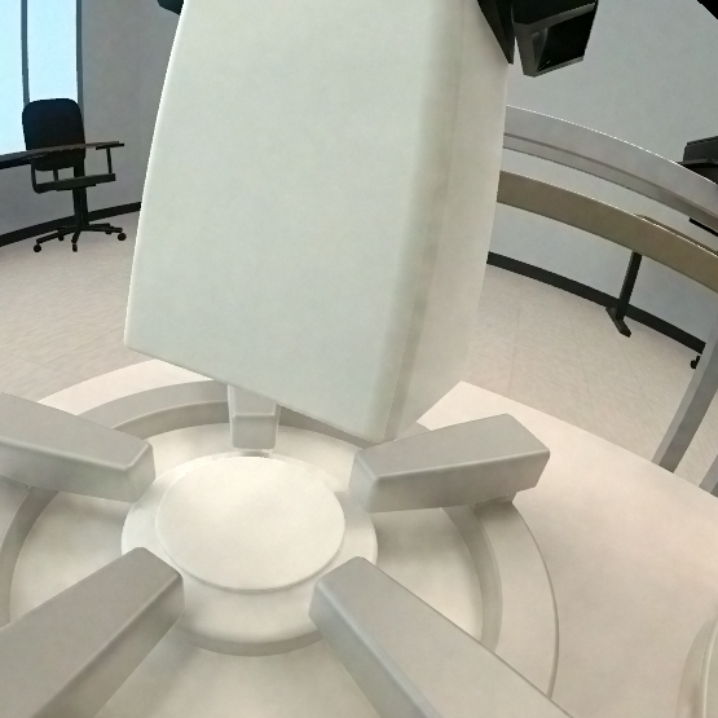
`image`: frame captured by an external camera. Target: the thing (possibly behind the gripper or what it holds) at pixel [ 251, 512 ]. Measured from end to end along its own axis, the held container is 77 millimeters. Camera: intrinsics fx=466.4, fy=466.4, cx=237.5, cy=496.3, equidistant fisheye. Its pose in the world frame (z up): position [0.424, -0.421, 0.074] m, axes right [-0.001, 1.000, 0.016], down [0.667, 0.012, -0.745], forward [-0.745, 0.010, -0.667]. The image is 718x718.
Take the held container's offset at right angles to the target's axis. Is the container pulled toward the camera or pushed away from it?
pulled
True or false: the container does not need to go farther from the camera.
False
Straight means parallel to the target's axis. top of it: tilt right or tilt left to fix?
left
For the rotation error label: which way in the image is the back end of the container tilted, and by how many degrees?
Right, 5°
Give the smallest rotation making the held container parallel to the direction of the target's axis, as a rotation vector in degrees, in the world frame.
[6, 8, 0]
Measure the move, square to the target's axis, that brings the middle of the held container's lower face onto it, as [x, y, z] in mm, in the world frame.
[-8.4, -6.2, 0.0]
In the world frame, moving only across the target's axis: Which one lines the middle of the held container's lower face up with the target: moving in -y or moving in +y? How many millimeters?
6 mm -y
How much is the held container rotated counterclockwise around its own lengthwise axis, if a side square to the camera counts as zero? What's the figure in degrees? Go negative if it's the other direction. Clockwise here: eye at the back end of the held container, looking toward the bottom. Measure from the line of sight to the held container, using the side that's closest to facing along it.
-26
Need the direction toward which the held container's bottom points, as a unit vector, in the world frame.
[0.13, -0.10, -0.99]
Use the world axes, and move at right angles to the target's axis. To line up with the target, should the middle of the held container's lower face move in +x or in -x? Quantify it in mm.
8 mm -x
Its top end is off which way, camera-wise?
Away from the camera.
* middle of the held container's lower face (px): (309, 359)
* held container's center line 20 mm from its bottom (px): (336, 207)
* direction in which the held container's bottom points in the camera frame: [-0.12, 0.82, 0.56]
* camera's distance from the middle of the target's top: 8.8 cm
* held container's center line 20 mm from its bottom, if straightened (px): (323, 205)
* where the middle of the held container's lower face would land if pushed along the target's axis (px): (287, 545)
